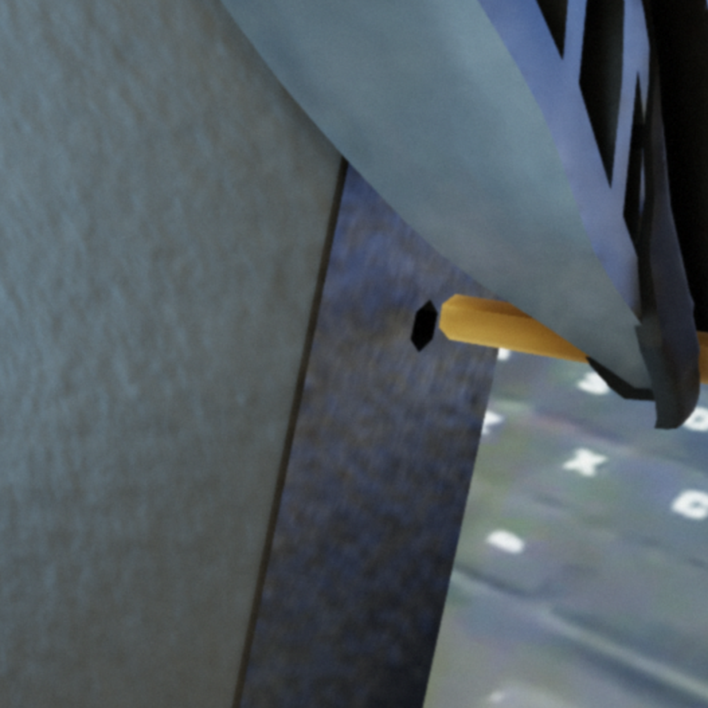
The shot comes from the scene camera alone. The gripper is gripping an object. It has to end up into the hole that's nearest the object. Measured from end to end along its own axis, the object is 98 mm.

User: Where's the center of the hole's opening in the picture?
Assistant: [424, 326]
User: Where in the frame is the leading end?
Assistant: [452, 316]
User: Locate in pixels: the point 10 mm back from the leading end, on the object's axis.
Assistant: [531, 329]
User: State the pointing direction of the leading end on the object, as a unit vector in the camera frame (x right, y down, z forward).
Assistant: [-0.76, -0.14, 0.64]
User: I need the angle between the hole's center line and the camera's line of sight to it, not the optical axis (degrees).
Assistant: 64°
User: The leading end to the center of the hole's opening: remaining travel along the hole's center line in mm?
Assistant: 3.5 mm
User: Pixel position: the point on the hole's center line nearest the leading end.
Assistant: [453, 333]
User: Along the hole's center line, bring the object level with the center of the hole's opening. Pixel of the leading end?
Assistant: [423, 309]
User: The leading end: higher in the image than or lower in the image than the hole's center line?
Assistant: higher
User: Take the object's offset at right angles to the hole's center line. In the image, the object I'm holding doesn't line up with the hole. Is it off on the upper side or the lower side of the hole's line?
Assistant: upper
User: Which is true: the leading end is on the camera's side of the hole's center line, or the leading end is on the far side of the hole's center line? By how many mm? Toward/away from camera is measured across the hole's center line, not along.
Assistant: camera's side, 1.2 mm
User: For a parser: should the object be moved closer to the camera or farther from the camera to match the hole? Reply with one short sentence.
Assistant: It should be moved farther from the camera.
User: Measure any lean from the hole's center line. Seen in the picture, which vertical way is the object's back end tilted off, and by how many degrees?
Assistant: Up, 4°
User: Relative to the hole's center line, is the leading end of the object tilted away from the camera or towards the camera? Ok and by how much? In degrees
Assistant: away, 11°
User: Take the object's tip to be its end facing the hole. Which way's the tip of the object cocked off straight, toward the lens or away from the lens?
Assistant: Away
